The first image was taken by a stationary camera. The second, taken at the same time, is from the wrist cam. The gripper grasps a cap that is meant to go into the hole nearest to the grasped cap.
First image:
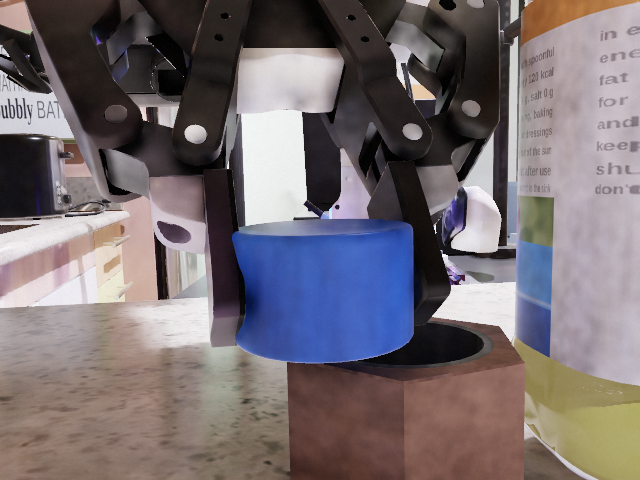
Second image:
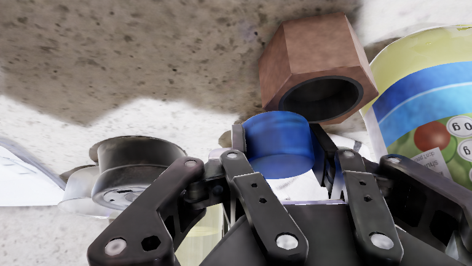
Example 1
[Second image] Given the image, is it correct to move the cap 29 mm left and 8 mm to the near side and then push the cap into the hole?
No. That move goes the wrong way. Move the cap 29 mm right and 8 mm to the near side. Then guide it straight in.
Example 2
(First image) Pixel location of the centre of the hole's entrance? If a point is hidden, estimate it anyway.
[402, 340]
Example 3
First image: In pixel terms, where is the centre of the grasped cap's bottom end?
[323, 336]
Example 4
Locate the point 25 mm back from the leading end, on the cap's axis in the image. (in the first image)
[320, 231]
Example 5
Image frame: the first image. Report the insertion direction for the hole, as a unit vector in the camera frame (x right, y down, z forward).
[0.02, 0.99, 0.11]
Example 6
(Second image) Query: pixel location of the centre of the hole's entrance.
[319, 102]
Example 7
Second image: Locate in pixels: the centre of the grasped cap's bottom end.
[273, 128]
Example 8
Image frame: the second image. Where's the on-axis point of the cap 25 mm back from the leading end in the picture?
[277, 166]
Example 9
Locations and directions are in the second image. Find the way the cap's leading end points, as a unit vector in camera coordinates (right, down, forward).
[-0.02, -0.88, 0.47]
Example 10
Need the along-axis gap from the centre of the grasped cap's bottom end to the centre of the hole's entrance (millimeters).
7 mm
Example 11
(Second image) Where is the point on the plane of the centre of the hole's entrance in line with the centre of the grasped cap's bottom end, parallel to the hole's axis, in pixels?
[272, 118]
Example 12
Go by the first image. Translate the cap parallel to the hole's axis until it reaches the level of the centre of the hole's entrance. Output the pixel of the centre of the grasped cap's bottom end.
[324, 366]
